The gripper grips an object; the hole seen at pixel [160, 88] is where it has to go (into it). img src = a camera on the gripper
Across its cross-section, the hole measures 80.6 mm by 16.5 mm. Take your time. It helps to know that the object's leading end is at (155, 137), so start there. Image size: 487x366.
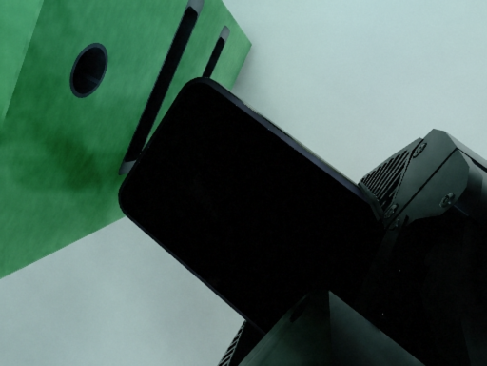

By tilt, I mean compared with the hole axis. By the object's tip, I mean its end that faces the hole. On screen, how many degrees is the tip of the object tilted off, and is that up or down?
11°, up
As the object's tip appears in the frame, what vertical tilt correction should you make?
Tip tilted down
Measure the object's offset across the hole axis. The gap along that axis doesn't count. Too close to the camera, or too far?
Too close.
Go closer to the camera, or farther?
Farther.
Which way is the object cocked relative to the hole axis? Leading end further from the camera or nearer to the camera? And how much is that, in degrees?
6° further
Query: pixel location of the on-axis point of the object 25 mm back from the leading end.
(194, 168)
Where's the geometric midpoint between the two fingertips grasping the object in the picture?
(325, 263)
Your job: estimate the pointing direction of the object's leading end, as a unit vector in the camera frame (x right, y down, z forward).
[-0.77, -0.61, 0.17]
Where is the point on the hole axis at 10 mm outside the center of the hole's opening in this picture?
(178, 97)
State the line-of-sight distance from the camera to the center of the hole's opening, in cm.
19.9 cm
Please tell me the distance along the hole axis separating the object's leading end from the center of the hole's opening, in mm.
10
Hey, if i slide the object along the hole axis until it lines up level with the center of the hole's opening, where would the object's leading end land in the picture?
(138, 129)
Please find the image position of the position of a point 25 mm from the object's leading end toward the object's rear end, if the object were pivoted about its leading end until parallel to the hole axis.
(200, 161)
